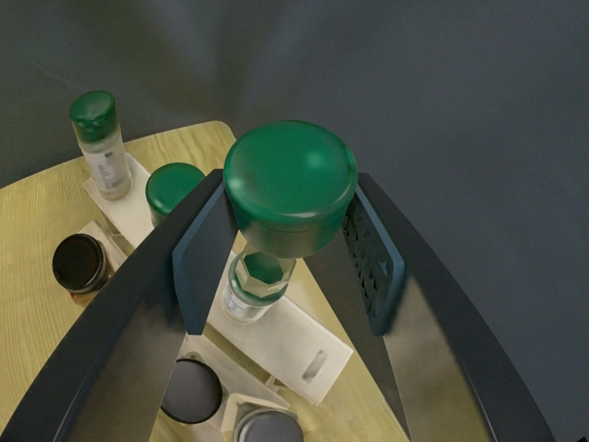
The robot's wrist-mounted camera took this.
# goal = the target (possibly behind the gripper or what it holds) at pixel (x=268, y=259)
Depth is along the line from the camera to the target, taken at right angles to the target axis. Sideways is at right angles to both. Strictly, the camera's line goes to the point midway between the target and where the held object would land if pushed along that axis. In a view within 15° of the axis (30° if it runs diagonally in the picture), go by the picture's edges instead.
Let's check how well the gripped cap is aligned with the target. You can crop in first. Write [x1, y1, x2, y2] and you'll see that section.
[180, 120, 380, 320]
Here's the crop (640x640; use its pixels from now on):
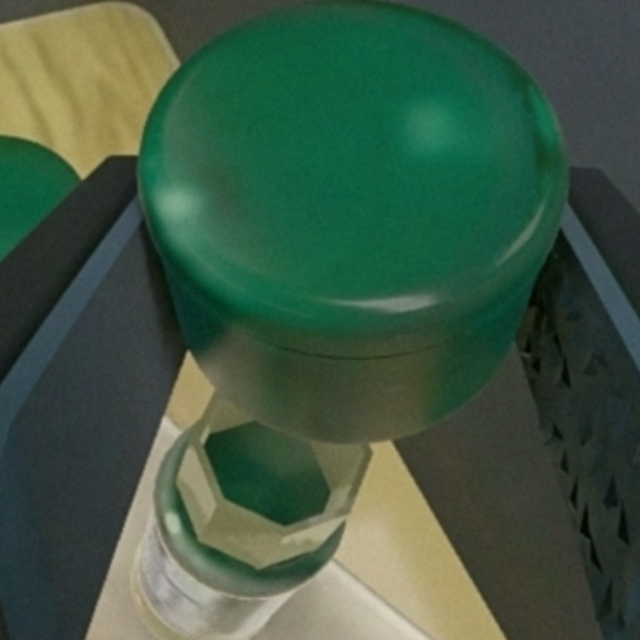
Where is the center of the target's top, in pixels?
(283, 446)
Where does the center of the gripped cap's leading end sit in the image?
(349, 285)
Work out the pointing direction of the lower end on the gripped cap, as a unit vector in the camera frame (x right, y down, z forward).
[-0.03, 0.49, 0.87]
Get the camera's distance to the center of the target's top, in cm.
14.2 cm
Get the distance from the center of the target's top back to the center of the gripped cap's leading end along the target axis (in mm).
54.6
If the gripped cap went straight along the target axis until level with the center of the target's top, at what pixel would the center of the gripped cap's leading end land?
(249, 473)
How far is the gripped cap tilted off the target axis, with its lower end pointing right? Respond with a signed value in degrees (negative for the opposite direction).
+13.2
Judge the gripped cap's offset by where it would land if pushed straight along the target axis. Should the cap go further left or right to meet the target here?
right
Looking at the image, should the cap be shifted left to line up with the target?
No
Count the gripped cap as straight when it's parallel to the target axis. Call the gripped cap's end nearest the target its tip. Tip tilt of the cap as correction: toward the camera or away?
As correction, the tip should be tilted 7.1° toward the camera.
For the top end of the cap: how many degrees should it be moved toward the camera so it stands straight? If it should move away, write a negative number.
-7.1°
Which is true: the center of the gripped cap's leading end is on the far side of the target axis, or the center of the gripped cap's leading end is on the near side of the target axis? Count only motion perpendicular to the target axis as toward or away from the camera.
Near side
